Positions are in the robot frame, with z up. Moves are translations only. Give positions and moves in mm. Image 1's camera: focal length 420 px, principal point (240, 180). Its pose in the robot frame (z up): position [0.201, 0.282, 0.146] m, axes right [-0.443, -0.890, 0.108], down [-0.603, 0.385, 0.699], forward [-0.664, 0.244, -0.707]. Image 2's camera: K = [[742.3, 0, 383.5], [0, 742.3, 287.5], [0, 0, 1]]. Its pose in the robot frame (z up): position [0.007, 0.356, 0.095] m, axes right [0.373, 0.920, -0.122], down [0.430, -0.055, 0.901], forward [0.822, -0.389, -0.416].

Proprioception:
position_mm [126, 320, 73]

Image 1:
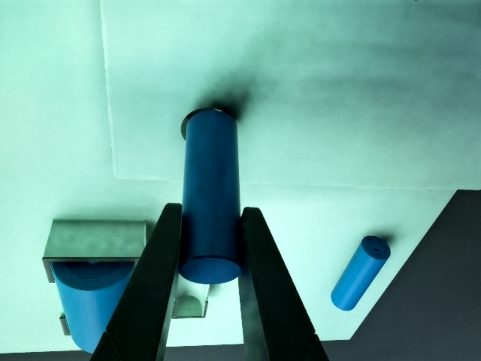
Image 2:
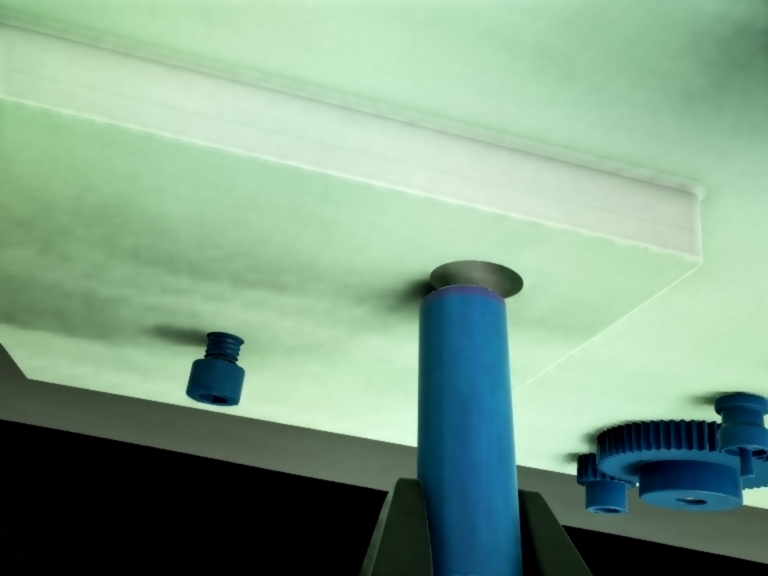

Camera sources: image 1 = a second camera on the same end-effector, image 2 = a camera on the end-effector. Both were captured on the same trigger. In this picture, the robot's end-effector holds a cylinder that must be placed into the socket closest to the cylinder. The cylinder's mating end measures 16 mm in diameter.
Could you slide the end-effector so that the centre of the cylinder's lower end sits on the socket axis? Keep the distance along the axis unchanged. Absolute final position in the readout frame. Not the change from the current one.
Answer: [124, 323, 73]
